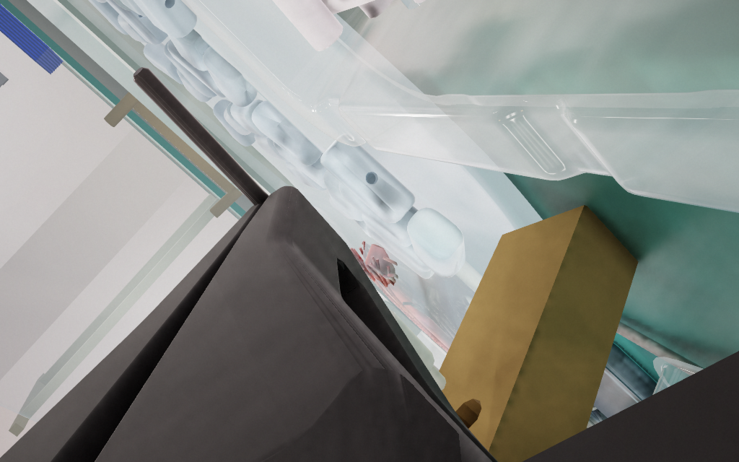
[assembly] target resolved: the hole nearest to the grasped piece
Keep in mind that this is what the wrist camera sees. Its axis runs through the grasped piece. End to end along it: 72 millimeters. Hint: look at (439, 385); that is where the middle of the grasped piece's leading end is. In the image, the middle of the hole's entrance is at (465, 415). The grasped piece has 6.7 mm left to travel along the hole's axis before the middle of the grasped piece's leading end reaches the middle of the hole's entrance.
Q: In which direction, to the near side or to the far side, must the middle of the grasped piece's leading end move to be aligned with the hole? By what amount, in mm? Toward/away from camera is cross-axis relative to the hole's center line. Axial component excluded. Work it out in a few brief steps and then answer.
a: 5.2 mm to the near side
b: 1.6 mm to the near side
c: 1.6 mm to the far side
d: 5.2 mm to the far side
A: Leading end at (439, 385), hole at (465, 415)
Gap along the axis ≈ 6.7 mm
Pushed straight in, it lands at (465, 408)
Its miss has a component of 5.0 px to the far side
Scale that way ≈ 3.16 px/mm
Offset = 5.0 / 3.16 = 1.6 mm
=> b

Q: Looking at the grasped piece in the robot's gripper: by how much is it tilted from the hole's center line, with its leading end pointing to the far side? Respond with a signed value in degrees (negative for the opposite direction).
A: +17

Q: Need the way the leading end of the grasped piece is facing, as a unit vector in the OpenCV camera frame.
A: [0.54, 0.63, 0.56]
